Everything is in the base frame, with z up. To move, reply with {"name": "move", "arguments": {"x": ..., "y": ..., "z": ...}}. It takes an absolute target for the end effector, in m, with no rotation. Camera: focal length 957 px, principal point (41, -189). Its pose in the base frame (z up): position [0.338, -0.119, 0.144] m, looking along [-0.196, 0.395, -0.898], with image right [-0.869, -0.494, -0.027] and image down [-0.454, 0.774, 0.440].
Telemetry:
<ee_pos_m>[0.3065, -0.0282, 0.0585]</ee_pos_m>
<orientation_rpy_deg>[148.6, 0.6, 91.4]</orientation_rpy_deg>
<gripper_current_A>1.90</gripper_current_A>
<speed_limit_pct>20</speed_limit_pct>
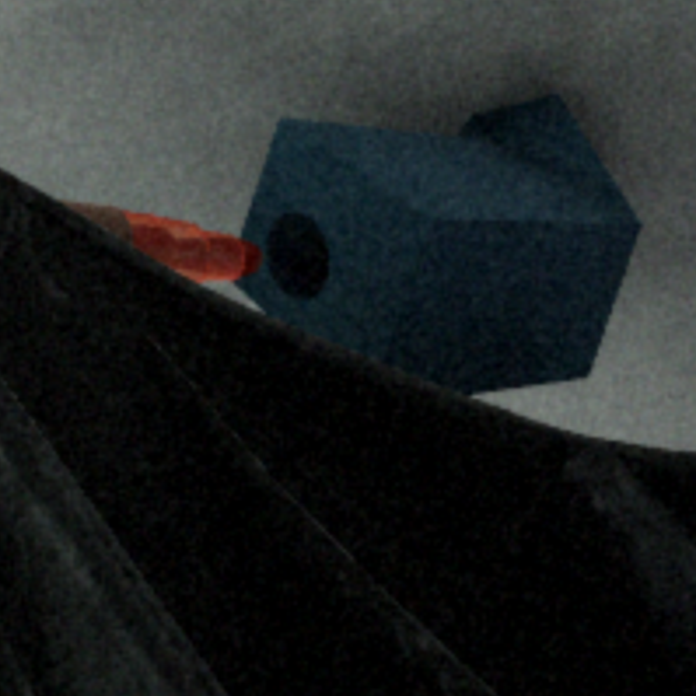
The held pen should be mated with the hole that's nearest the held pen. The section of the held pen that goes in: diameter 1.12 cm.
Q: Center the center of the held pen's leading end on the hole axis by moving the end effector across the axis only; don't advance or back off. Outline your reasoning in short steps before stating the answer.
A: Now at [0.3065, -0.0282, 0.0585]
Move by [0.0001, -0.0001, -0.0003]
x: 0.3065 + 0.0001 = 0.3066
y: -0.0282 - 0.0001 = -0.0283
z: 0.0585 - 0.0003 = 0.0582
So: {"name": "move", "arguments": {"x": 0.3066, "y": -0.0283, "z": 0.0582}}
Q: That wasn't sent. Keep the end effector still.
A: {"name": "move", "arguments": {"x": 0.3065, "y": -0.0282, "z": 0.0585}}
